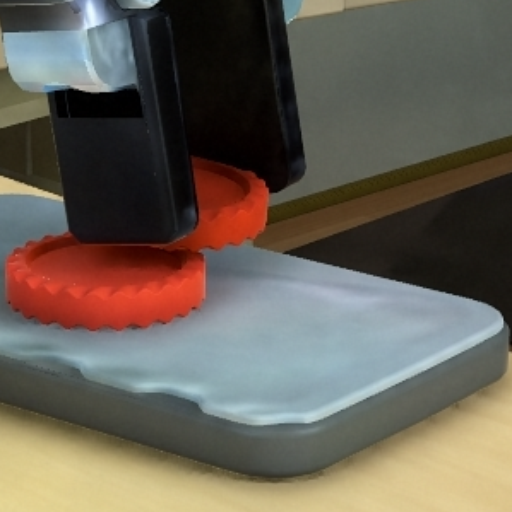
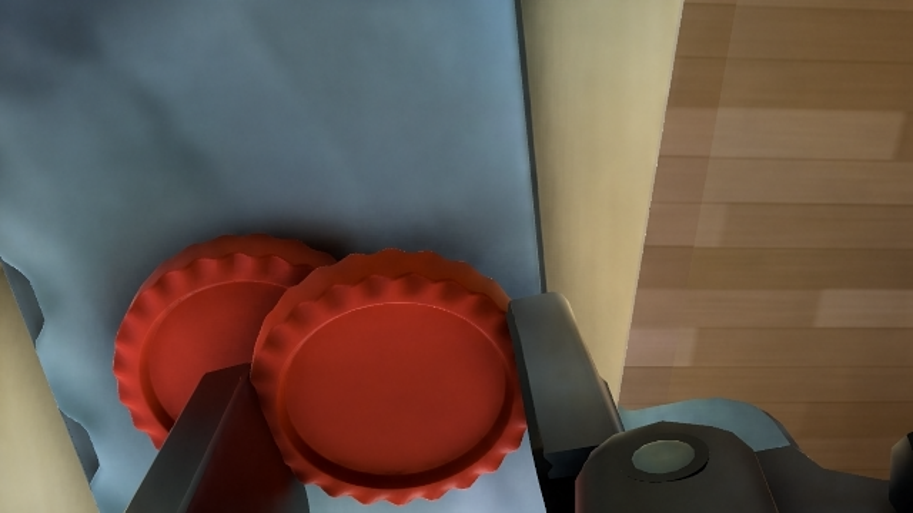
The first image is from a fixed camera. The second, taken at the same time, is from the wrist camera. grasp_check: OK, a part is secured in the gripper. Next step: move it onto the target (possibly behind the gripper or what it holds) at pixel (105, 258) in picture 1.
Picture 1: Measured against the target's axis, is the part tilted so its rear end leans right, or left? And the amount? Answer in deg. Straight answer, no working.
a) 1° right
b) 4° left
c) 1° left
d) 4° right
d
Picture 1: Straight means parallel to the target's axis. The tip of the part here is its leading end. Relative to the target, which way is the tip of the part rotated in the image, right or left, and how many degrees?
Left, 4 degrees
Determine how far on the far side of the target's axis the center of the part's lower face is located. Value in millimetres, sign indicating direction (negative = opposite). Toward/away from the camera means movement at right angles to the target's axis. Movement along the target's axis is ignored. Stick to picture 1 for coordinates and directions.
13.4
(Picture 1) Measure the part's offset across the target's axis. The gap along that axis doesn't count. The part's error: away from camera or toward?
Away from the camera.
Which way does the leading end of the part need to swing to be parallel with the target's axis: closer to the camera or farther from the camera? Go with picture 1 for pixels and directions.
Closer
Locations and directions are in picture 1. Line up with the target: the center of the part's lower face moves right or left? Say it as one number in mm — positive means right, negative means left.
-10.3
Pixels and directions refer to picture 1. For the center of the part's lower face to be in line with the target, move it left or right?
Left
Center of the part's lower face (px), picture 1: [168, 218]
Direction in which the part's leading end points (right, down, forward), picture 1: [-0.07, 0.94, 0.33]
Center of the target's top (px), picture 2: [252, 378]
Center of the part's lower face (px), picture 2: [394, 366]
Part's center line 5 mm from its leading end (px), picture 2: [396, 394]
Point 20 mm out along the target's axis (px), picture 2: [225, 493]
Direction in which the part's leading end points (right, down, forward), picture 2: [-0.09, -0.50, 0.86]
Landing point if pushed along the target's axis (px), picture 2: [394, 355]
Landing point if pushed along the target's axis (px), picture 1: [168, 231]
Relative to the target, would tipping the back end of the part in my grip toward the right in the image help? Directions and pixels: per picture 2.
No
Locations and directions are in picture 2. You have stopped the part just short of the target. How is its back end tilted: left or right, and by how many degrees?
Right, 2°
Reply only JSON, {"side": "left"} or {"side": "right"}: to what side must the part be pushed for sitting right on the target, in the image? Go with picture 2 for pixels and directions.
{"side": "left"}
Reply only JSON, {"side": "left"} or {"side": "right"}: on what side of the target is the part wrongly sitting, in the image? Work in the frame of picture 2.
{"side": "right"}
